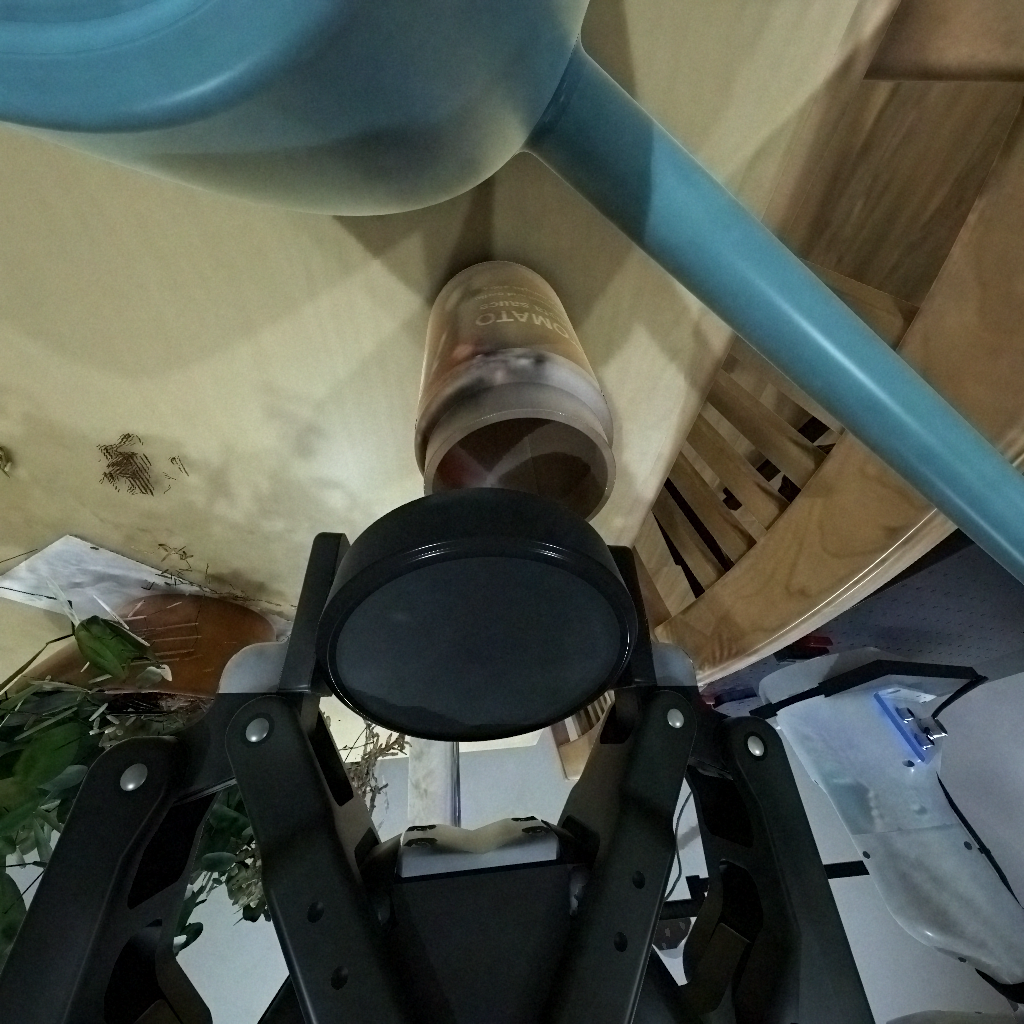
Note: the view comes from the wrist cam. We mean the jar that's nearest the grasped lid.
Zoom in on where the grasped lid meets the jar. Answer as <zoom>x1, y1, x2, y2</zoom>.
<zoom>290, 300, 730, 740</zoom>
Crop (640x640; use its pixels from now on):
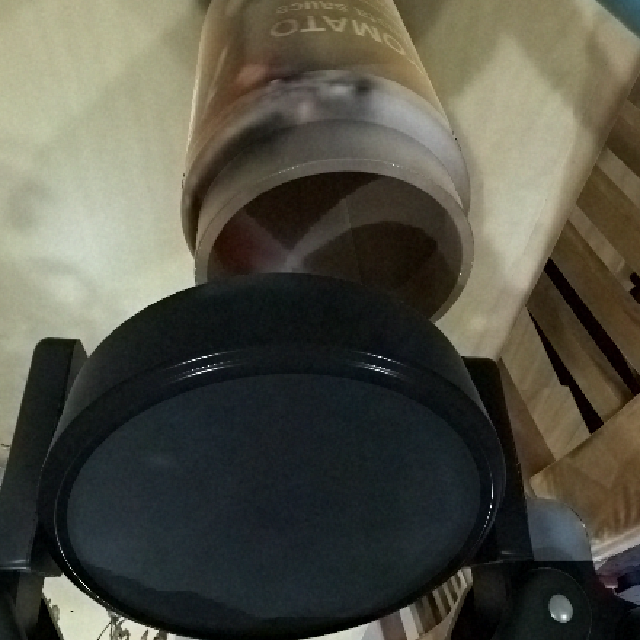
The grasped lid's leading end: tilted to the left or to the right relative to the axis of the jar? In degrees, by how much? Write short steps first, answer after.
Leading end at [277, 445]
10 mm back along its center line: [280, 489]
If it were straight, that would be at [279, 497]
The difference has a component of 1.5 px to the right
At about 5.85 px/mm, that's 1.5 / 5.85 = 0.3 mm
Its tail end leans asin(0.3 / 10) = 2° that way, so its leading end points to the left
Answer: 2° left
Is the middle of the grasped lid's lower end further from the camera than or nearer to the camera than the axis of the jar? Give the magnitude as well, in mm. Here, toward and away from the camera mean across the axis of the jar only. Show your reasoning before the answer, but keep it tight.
Leading end at [277, 445], jar at [336, 279]
Gap along the axis ≈ 42.8 mm
Pushed straight on, it lands at [270, 281]
Its miss has a component of 4.2 px nearer to the camera
Scale that way ≈ 2.98 px/mm
Offset = 4.2 / 2.98 = 1.4 mm
Answer: 1.4 mm nearer
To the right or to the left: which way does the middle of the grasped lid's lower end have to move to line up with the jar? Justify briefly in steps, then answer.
Leading end at [277, 445], jar at [336, 279]
Gap along the axis ≈ 42.8 mm
Pushed straight on, it lands at [270, 281]
Its miss has a component of 65.3 px to the left
Scale that way ≈ 4.23 px/mm
Offset = 65.3 / 4.23 = 15.4 mm
Answer: right
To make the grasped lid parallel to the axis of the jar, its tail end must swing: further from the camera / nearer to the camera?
further
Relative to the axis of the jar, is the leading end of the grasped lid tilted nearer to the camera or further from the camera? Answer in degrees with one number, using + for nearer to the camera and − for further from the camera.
-14
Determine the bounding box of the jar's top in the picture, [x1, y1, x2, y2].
[194, 158, 474, 362]
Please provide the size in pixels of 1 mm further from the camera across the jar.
3.0
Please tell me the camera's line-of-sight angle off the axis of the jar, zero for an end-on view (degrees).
45
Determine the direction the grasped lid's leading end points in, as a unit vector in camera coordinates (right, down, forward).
[-0.10, -0.55, 0.83]
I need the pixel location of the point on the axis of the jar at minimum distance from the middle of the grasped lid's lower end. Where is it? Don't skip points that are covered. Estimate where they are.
[360, 440]
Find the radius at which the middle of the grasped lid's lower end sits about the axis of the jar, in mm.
15.5
